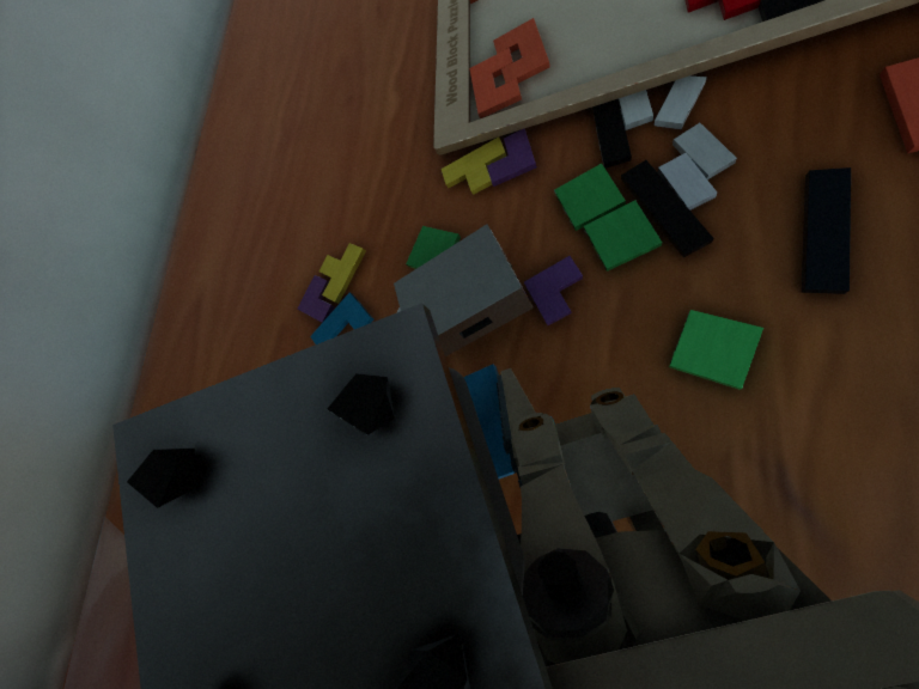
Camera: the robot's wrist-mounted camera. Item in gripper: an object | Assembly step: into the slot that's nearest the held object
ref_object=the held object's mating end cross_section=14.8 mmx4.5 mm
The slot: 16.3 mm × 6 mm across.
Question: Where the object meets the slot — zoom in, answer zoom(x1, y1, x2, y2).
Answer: zoom(320, 290, 550, 520)
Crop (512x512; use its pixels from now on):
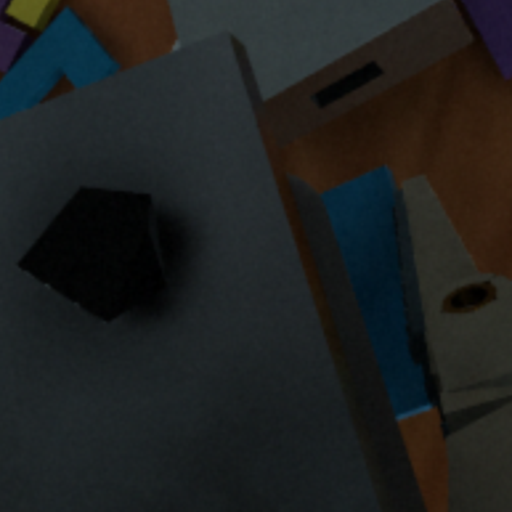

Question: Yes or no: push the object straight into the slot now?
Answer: No. Swing the object's rear end 4 degrees to the right and 3 degrees nearer to the camera, pivoting on its leading end. Move the object 6 mm to the right. Then guide it straight in.

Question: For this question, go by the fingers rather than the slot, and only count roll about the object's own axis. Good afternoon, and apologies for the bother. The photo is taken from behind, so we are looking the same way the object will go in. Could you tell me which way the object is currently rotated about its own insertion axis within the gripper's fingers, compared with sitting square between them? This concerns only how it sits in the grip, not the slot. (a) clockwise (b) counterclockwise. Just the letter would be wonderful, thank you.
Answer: b

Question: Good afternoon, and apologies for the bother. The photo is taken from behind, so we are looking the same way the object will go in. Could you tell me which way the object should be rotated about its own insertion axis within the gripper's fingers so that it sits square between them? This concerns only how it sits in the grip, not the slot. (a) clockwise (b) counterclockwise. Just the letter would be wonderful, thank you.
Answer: a

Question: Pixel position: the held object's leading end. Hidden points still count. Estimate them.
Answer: x=355, y=183

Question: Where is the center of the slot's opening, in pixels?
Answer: x=346, y=85

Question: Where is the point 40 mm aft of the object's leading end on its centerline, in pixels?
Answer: x=415, y=381

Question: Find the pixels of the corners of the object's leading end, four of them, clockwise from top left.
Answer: x=318, y=194, x=384, y=164, x=392, y=172, x=328, y=200

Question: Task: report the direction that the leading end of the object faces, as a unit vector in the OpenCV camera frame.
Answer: [-0.23, -0.83, 0.51]

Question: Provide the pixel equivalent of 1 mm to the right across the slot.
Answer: 4.6

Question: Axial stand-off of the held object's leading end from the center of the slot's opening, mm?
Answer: 23 mm

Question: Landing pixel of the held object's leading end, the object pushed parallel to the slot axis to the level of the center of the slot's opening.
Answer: x=322, y=94

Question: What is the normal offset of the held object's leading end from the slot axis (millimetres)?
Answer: 6 mm

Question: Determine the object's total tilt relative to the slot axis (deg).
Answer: 5 degrees
